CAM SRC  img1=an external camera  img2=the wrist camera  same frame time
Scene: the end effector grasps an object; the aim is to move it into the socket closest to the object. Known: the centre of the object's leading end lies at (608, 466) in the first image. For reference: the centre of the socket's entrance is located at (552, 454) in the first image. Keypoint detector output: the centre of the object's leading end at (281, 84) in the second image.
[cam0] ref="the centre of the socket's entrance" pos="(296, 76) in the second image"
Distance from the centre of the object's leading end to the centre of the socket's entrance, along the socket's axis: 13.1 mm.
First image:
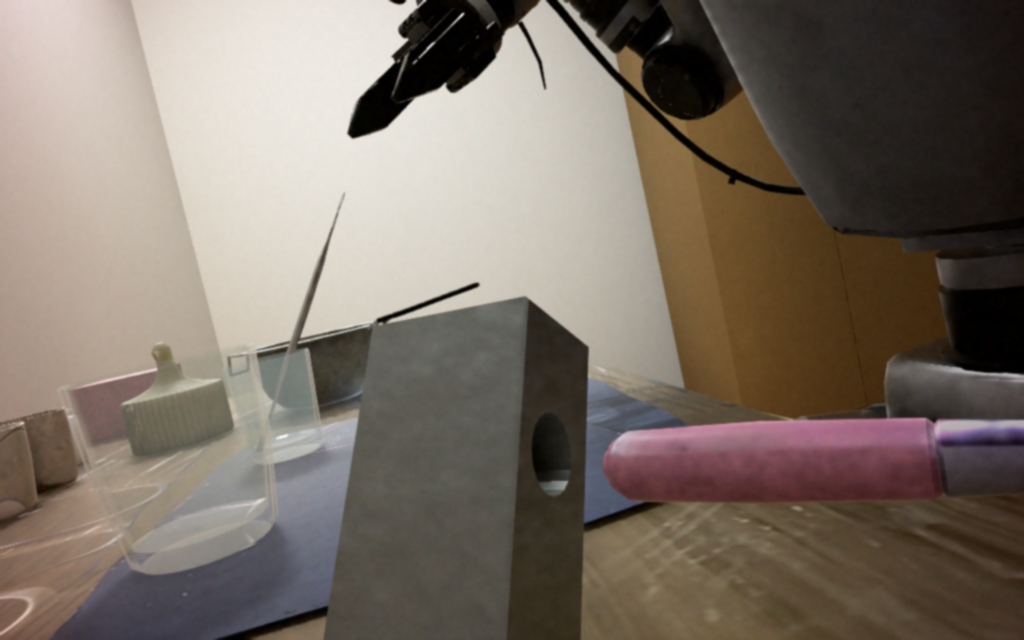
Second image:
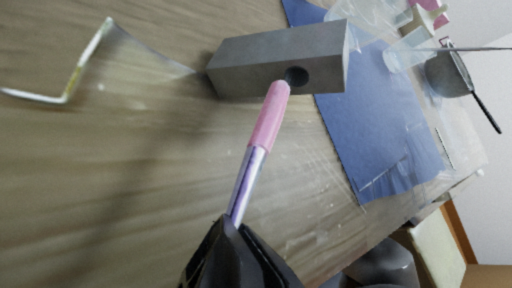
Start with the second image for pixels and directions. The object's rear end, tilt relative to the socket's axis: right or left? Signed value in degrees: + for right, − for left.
-1

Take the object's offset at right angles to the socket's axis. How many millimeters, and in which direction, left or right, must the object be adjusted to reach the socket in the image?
6.2 mm, right

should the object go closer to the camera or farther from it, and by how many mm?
farther from the camera, 3.4 mm

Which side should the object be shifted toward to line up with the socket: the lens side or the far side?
the far side

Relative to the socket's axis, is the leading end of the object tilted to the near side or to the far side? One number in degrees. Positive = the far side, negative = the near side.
-1

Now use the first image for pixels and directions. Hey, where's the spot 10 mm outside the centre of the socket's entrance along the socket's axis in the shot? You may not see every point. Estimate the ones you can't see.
(606, 450)

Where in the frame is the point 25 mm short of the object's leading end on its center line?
(778, 462)

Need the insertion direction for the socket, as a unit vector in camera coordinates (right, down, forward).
[-0.86, 0.15, 0.49]

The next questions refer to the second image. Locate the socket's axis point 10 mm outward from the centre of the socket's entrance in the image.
(293, 88)

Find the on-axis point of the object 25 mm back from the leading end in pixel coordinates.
(269, 119)

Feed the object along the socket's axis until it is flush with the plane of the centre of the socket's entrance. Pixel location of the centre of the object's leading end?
(287, 68)

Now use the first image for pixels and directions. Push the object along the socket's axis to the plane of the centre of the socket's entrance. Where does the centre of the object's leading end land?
(534, 470)
